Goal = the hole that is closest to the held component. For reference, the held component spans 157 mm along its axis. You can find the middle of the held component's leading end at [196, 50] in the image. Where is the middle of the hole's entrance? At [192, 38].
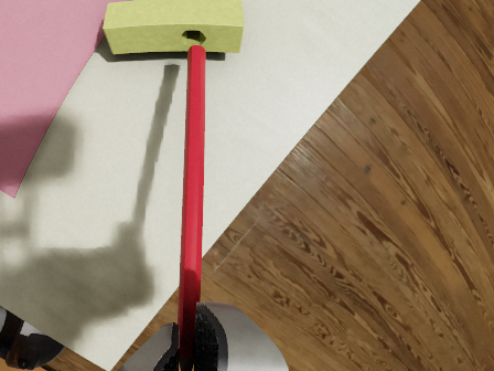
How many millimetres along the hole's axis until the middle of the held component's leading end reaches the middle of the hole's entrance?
10.2 mm
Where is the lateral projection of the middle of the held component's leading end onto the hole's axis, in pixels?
[192, 52]
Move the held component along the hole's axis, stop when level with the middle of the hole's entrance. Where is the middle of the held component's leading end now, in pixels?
[197, 36]
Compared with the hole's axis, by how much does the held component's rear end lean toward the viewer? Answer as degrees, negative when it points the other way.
2
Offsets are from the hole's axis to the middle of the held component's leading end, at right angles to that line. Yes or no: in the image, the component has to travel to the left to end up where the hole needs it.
Yes
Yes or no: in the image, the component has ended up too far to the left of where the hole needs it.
No
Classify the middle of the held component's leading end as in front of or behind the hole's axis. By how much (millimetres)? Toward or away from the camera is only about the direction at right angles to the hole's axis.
in front, 1.7 mm
